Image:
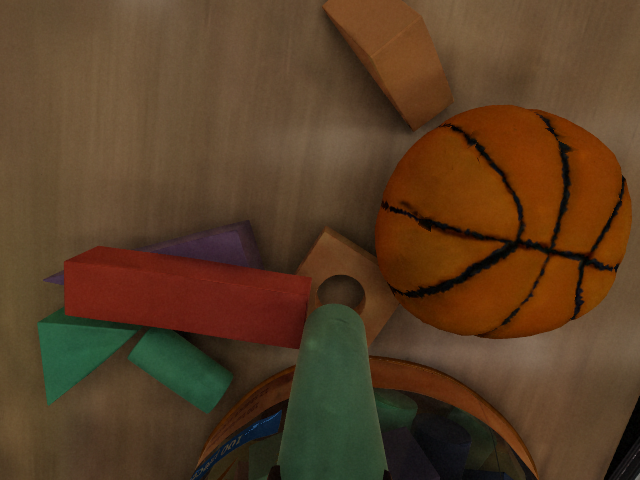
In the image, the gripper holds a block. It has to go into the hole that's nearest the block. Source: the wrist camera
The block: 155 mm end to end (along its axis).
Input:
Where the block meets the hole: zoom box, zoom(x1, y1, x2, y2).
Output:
zoom(210, 130, 560, 480)
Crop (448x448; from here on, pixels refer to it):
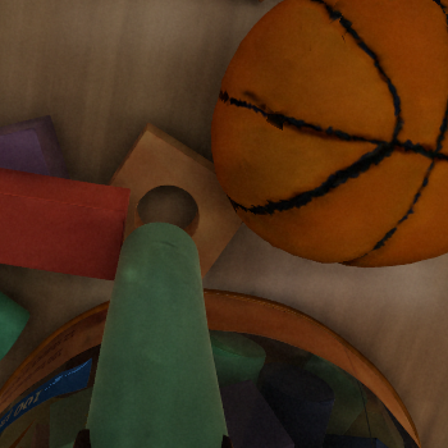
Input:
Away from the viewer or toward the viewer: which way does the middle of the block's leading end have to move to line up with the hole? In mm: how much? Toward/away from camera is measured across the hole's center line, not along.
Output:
2.2 mm away
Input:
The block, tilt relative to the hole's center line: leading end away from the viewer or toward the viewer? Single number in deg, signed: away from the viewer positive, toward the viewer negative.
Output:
1
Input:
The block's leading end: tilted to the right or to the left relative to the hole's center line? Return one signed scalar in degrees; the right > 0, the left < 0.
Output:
-1
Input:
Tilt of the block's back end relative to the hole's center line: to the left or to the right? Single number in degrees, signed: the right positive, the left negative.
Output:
1
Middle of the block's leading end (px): (159, 258)
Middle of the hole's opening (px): (166, 217)
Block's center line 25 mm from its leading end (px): (158, 284)
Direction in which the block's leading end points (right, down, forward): [0.04, -0.22, 0.97]
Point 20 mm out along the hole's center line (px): (165, 231)
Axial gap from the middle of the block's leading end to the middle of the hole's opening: 56.1 mm
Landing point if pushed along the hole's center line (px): (161, 213)
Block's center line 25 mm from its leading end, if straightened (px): (157, 285)
